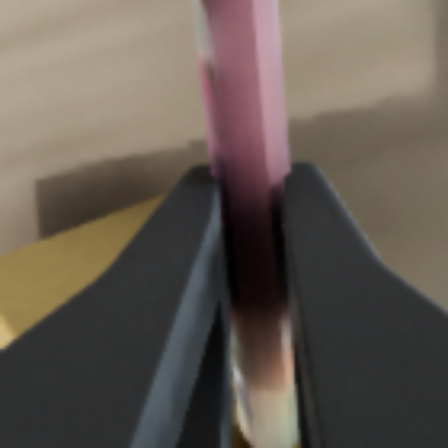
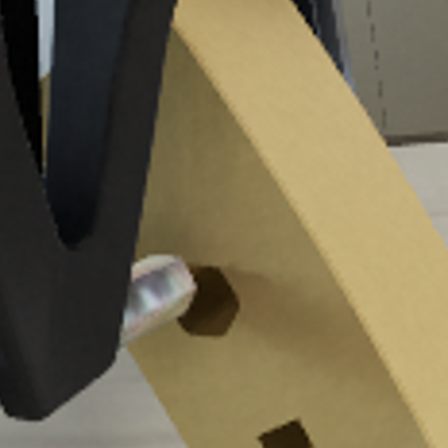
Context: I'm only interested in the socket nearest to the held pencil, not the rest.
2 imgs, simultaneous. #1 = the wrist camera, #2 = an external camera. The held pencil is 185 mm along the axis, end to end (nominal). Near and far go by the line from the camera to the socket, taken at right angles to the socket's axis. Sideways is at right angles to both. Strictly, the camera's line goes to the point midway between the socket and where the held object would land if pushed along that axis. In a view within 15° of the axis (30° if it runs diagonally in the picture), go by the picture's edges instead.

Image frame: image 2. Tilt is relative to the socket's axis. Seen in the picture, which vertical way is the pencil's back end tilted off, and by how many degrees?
Up, 5.9°
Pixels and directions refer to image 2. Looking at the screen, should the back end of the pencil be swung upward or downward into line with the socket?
downward
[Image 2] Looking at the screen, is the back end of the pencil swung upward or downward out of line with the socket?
upward
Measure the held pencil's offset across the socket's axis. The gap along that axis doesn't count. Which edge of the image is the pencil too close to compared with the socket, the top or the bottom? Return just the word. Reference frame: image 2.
top
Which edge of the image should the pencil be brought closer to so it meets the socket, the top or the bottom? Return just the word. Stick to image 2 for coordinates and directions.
bottom
